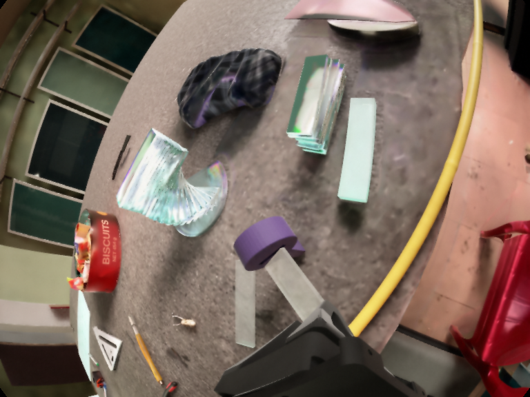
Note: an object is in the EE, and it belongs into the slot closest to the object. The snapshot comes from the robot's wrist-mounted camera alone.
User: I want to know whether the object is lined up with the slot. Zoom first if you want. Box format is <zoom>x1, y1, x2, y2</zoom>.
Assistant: <zoom>230, 220, 350, 340</zoom>
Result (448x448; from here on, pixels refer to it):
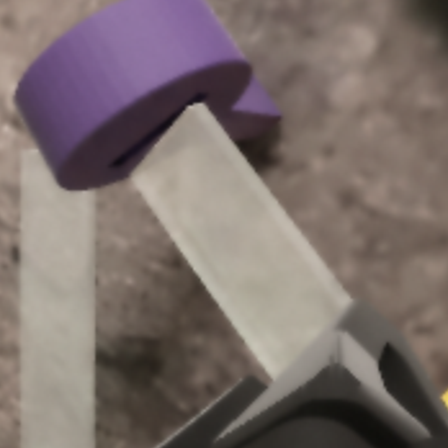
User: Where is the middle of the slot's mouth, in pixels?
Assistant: [158, 131]
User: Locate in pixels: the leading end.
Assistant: [164, 140]
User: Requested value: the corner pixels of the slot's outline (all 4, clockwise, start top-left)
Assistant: [106, 167], [198, 92], [210, 93], [120, 166]
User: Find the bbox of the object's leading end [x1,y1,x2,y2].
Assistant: [127, 100, 203, 176]
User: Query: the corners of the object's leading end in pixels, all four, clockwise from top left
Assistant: [188, 104], [203, 100], [142, 171], [127, 176]
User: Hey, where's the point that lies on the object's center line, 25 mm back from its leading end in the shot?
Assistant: [227, 227]
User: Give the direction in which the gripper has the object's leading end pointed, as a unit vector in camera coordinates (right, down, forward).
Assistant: [-0.53, -0.68, 0.50]
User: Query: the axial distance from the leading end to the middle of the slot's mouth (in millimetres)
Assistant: 2.5 mm
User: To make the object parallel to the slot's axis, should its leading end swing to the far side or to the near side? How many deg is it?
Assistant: Near side, 1°
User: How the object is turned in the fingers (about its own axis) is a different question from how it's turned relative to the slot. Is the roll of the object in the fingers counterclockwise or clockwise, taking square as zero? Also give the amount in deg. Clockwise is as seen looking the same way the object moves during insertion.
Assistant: Counterclockwise, 18°
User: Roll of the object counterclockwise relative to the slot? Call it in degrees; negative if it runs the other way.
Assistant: 18
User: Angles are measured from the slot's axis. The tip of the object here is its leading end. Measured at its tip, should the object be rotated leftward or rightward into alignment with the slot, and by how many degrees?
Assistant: Rightward, 3°
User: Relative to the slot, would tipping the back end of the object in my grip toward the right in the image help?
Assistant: No
